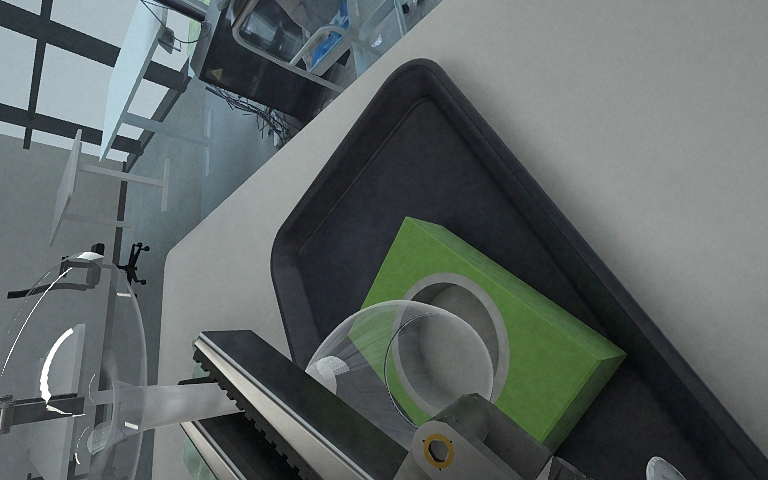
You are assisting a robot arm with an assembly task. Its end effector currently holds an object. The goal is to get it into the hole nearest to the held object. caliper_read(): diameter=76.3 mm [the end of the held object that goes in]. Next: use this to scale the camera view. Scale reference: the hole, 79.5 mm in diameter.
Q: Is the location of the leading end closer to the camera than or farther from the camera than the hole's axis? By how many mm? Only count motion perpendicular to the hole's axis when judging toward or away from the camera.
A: Closer, 0.6 mm
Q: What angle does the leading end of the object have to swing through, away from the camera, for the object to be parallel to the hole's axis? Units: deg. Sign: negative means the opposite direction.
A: -16
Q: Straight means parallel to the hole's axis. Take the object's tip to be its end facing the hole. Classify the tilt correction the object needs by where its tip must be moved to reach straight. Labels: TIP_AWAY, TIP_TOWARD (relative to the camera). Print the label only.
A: TIP_TOWARD
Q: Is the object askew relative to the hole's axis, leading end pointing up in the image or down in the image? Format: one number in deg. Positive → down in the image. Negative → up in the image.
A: 1
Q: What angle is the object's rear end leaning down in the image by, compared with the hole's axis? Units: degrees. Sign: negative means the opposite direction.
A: -1
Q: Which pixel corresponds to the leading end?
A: (435, 371)
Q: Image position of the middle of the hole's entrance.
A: (442, 344)
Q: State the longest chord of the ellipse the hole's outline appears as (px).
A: 129 px
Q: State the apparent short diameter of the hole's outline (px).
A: 99 px
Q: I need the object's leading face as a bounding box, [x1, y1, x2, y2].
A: [385, 312, 493, 436]
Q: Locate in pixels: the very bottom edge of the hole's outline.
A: (453, 411)
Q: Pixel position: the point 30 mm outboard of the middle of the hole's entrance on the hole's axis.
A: (411, 347)
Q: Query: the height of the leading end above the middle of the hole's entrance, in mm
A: 11.9 mm
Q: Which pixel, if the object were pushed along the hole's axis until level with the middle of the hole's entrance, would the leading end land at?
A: (447, 369)
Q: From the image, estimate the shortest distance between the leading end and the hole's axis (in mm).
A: 15.4 mm
